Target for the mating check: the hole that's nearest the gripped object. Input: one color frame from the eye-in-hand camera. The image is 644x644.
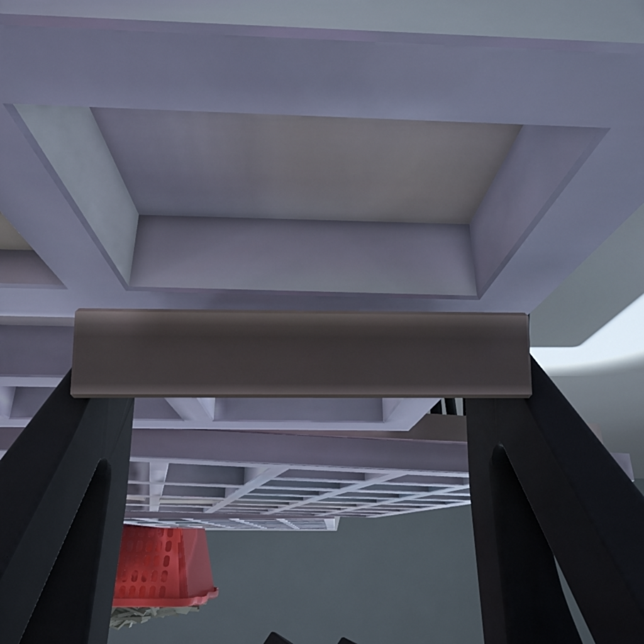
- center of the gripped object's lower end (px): [302, 328]
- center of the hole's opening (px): [307, 227]
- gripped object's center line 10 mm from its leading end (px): [302, 397]
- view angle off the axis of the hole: 59°
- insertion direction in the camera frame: [0.00, -0.93, 0.37]
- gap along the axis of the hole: 8.1 mm
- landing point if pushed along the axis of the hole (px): [303, 279]
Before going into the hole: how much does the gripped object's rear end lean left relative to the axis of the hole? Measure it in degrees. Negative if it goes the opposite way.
-1
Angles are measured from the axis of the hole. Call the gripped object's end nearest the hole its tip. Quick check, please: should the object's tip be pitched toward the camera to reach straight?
No
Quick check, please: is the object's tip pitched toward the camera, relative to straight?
Yes
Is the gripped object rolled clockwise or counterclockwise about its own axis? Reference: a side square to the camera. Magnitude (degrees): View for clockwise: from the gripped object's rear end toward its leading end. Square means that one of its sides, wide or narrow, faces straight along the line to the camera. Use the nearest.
2° clockwise
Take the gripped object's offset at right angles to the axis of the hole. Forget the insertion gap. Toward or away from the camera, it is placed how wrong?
Too far away from the camera
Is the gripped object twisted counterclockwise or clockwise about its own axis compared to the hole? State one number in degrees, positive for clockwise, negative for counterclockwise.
1
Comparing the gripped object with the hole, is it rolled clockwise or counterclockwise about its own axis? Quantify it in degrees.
1° clockwise
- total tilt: 14°
